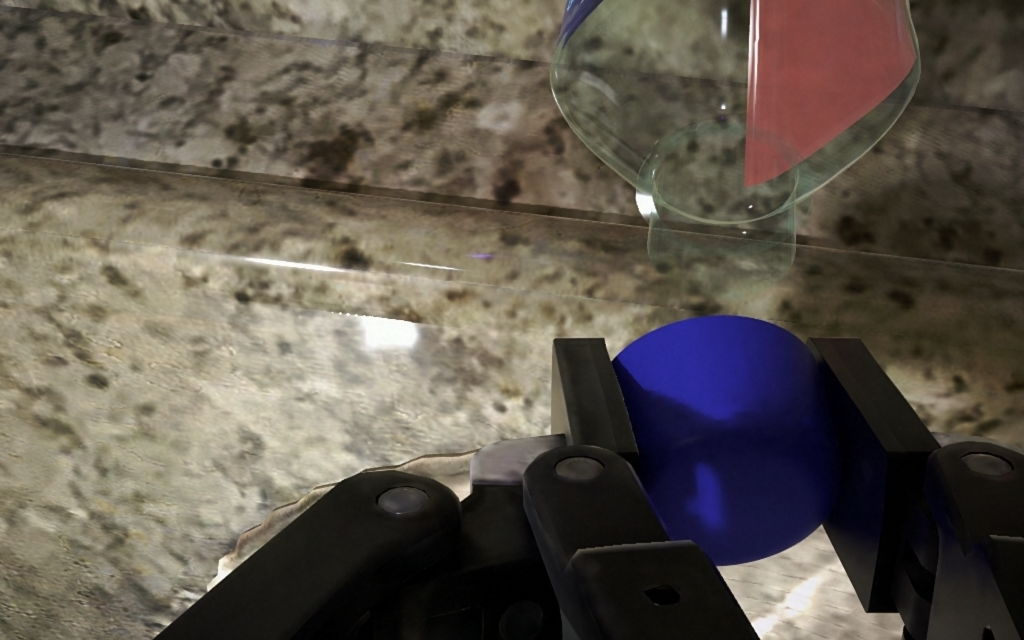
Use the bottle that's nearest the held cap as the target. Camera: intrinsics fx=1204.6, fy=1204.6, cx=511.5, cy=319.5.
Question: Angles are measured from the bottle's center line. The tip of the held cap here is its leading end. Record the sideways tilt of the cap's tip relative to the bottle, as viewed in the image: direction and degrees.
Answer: Left, 10.5°
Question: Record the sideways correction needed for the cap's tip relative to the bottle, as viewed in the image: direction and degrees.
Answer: Right, 10.5°
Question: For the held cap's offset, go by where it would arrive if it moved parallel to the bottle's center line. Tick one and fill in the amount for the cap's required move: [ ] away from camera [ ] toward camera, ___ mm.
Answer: Away from camera, 16.2 mm
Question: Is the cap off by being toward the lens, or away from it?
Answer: Toward the lens, 16.2 mm.
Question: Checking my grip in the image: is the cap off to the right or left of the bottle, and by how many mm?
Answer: Left, 1.0 mm
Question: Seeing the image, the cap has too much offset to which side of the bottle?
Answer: The left
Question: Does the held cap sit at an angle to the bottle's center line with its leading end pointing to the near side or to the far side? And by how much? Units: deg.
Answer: 4.3° to the far side
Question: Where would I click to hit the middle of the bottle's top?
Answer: [720, 249]
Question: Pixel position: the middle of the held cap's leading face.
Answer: [706, 394]
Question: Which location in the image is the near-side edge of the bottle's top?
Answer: [723, 194]
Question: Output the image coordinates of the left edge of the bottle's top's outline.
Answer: [646, 245]
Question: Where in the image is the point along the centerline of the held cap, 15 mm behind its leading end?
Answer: [723, 479]
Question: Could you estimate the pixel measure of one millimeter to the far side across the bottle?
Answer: 4.1
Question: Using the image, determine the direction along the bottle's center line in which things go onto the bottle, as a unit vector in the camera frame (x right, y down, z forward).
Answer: [0.15, -0.75, 0.65]
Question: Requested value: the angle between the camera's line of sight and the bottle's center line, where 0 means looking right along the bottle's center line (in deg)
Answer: 45.0
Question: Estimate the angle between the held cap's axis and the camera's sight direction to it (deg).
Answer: 48.4
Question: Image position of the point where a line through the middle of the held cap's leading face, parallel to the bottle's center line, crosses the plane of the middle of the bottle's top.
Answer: [718, 178]
